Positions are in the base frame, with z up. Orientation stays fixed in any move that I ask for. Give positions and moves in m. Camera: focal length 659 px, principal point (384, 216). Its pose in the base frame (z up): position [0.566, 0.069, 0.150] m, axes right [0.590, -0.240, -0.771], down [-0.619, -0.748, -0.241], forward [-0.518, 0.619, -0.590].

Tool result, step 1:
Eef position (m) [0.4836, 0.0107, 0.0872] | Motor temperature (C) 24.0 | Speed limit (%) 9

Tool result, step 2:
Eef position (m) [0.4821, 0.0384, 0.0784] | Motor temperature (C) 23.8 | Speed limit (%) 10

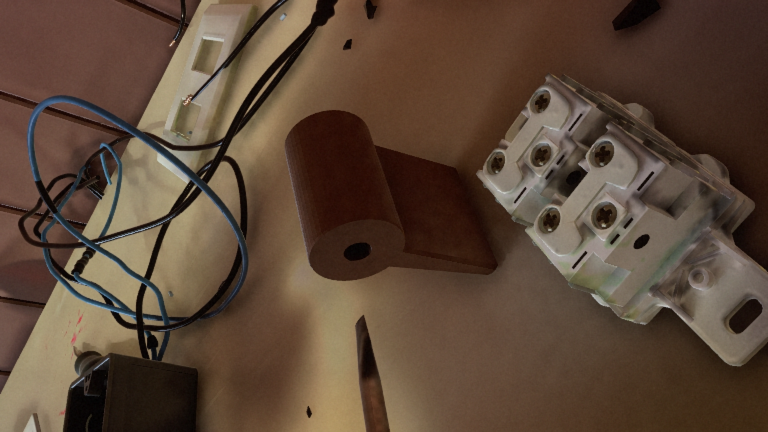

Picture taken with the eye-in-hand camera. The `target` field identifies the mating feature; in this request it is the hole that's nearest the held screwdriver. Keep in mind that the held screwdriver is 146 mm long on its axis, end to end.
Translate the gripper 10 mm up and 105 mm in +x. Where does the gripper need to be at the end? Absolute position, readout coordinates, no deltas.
[0.5871, 0.0384, 0.0884]
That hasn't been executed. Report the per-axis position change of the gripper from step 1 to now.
[-0.0015, 0.0277, -0.0088]
